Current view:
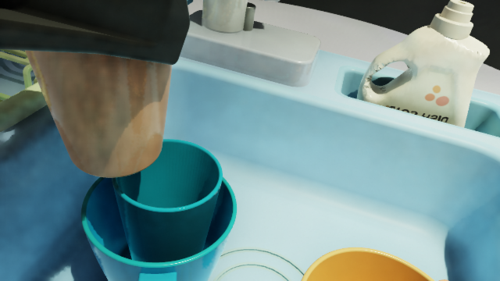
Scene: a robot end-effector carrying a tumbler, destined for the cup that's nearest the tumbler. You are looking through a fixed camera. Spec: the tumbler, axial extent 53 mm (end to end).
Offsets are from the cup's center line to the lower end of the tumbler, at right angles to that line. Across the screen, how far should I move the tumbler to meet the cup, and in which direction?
17.7 mm to the right

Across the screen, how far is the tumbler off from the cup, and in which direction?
17.7 mm to the left

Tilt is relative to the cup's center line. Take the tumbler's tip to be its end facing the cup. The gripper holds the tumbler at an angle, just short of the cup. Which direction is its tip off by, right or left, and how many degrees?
Right, 2 degrees

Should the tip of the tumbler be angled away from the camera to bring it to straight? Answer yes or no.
no

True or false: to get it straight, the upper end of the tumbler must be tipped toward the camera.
False

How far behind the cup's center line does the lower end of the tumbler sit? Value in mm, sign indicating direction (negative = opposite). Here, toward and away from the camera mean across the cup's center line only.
0.0
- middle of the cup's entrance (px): [169, 170]
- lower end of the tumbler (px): [117, 147]
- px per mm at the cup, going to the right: 2.7
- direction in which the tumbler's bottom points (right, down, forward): [-0.13, 0.76, 0.64]
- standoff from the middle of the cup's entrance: 11.7 mm
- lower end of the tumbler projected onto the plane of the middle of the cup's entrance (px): [119, 172]
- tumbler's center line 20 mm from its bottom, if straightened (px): [113, 97]
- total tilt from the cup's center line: 4°
